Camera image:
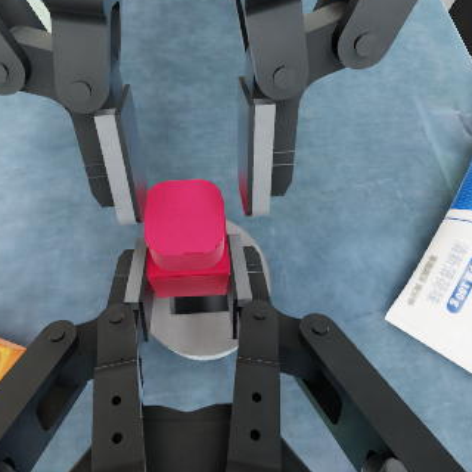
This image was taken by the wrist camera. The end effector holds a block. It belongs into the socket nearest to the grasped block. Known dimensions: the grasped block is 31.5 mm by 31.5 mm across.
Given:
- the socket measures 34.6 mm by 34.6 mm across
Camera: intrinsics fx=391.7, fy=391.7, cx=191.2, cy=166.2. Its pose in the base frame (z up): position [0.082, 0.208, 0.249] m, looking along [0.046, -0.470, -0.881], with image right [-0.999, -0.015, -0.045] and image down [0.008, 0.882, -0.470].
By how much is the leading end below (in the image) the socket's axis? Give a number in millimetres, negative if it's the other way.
-1.2
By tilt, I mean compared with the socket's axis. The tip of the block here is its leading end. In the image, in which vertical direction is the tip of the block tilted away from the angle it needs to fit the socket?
Down
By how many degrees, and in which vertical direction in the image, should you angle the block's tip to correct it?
1.8° up
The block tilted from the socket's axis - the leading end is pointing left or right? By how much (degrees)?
left, 0.5°
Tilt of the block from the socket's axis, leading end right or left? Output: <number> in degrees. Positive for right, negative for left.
-0.5
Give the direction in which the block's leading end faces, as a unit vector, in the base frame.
[0.01, 0.03, -1.00]
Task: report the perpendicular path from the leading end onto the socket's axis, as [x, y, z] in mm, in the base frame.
[-4.3, 1.1, 0.0]
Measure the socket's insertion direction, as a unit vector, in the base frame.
[0.00, 0.00, -1.00]
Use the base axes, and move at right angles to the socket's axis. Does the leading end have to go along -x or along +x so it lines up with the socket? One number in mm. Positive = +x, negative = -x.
-4.3
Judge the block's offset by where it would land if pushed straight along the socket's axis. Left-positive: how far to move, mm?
-4.3 mm
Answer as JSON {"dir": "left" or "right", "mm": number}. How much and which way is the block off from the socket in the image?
{"dir": "left", "mm": 4.3}
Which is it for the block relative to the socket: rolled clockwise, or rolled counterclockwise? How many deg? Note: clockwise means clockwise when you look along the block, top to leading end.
clockwise, 0.3°
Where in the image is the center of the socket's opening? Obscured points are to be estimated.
[201, 279]
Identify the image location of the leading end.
[190, 262]
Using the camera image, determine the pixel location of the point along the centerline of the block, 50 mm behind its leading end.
[185, 223]
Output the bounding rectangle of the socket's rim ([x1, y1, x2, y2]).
[168, 246, 236, 315]
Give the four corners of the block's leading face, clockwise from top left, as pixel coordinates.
[157, 232], [220, 229], [226, 294], [157, 298]
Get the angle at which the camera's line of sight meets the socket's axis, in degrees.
12.1°
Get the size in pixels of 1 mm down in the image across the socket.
1.9
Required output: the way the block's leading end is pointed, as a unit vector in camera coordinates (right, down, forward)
[0.04, 0.50, 0.87]
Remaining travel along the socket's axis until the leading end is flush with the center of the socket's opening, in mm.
Can't tell exactly when looking along the axis: probably 24 to 47 mm. A look from the side would settle it.
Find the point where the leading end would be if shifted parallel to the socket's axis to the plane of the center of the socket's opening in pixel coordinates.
[193, 277]
